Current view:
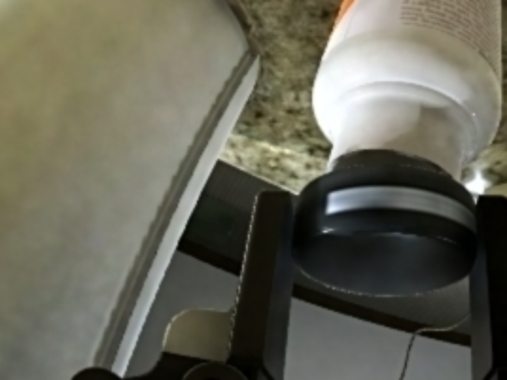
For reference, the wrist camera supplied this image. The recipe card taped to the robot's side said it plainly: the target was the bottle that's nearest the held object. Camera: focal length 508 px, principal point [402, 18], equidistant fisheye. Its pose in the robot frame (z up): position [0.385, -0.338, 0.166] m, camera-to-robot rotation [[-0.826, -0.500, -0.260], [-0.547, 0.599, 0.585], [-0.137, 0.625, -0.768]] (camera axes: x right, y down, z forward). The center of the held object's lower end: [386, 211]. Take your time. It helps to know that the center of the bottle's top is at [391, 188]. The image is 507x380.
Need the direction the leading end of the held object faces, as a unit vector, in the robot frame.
[0.12, 0.07, -0.99]
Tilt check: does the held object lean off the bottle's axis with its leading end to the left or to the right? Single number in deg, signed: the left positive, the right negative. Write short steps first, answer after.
Leading end at [386, 211]
10 mm back along its center line: [385, 250]
If it were straight, that would be at [378, 250]
The difference has a component of 6.5 px to the right
At about 4.66 px/mm, that's 6.5 / 4.66 = 1.4 mm
Its tail end leans asin(1.4 / 10) = 8° that way, so its leading end points to the left
Final answer: 8
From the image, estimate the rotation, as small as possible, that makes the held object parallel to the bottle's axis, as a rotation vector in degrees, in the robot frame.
[-4, 7, 0]
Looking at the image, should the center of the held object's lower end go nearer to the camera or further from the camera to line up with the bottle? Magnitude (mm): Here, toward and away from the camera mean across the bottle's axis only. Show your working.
Leading end at [386, 211], bottle at [391, 188]
Gap along the axis ≈ 6.4 mm
Pushed straight on, it lands at [390, 188]
Its miss has a component of 0.6 px nearer to the camera
Scale that way ≈ 2.18 px/mm
Offset = 0.6 / 2.18 = 0.3 mm
Final answer: 0.3 mm further
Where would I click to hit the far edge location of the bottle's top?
[385, 219]
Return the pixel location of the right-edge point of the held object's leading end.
[473, 214]
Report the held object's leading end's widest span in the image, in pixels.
178
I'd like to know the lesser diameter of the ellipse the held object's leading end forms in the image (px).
85
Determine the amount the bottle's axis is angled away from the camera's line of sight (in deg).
59
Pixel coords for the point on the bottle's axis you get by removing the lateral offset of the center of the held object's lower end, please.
[387, 212]
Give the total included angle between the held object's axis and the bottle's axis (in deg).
8
